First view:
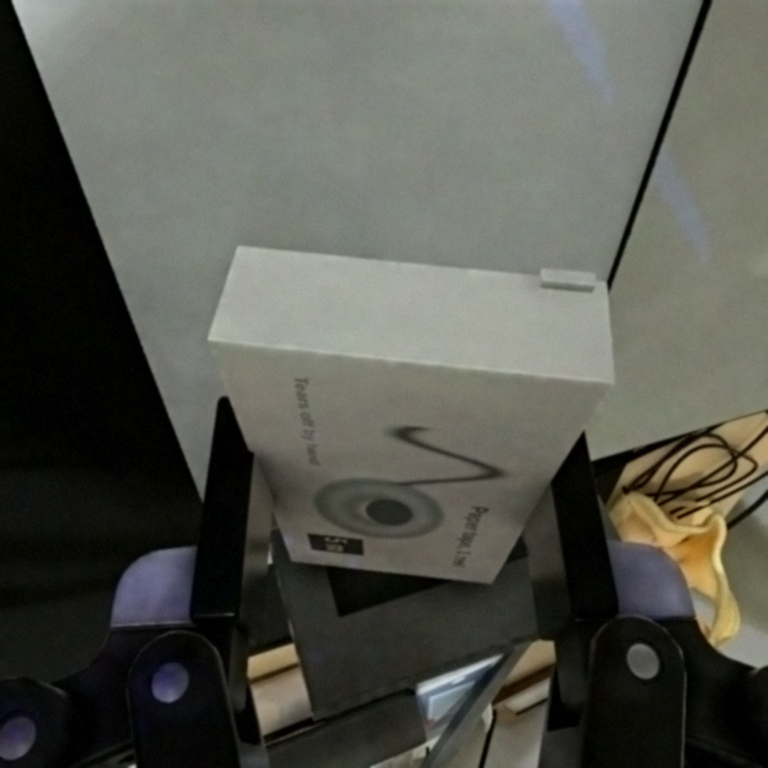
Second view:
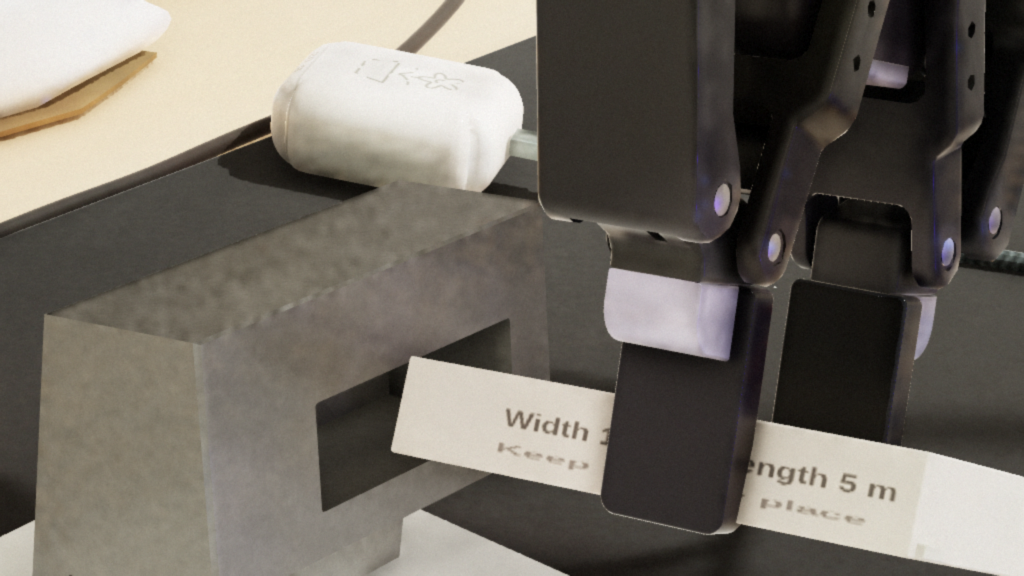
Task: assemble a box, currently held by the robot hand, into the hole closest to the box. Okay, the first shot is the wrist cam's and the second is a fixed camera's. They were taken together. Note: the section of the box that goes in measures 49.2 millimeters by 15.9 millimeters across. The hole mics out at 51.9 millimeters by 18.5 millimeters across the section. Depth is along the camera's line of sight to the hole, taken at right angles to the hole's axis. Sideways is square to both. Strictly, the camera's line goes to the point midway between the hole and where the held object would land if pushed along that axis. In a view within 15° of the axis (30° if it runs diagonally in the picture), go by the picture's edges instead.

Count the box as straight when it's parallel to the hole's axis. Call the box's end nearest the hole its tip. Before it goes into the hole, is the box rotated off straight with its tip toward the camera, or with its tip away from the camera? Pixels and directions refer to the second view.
It's rotated with its tip toward the camera.
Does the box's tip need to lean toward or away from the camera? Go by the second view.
It needs to lean away from the camera.
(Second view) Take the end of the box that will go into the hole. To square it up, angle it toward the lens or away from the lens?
Away from the lens
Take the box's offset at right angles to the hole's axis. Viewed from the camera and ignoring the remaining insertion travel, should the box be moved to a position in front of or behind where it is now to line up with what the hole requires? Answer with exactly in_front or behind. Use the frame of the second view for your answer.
in_front
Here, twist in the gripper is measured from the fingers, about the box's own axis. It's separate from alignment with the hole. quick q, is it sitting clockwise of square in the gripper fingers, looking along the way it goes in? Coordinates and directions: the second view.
yes
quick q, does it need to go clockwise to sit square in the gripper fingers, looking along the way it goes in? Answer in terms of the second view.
no
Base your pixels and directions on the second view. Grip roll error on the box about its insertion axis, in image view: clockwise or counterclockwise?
clockwise
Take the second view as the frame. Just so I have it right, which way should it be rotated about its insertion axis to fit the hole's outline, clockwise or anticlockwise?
Anticlockwise
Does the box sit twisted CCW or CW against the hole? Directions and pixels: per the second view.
It sits twisted 24° CW.
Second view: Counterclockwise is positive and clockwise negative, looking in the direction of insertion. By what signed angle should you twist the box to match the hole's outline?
+24°
